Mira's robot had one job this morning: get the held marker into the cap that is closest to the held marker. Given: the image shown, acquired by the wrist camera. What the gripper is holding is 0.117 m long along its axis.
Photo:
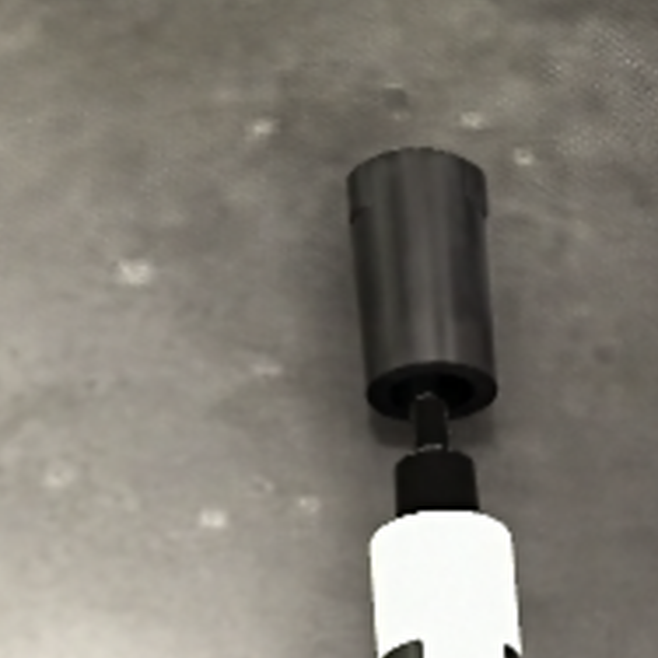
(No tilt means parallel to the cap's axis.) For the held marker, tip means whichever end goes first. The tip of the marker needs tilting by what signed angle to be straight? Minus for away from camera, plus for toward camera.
+5°
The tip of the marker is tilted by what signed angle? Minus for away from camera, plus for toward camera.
-5°
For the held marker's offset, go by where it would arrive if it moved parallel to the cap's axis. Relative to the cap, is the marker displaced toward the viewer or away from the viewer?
Toward the viewer
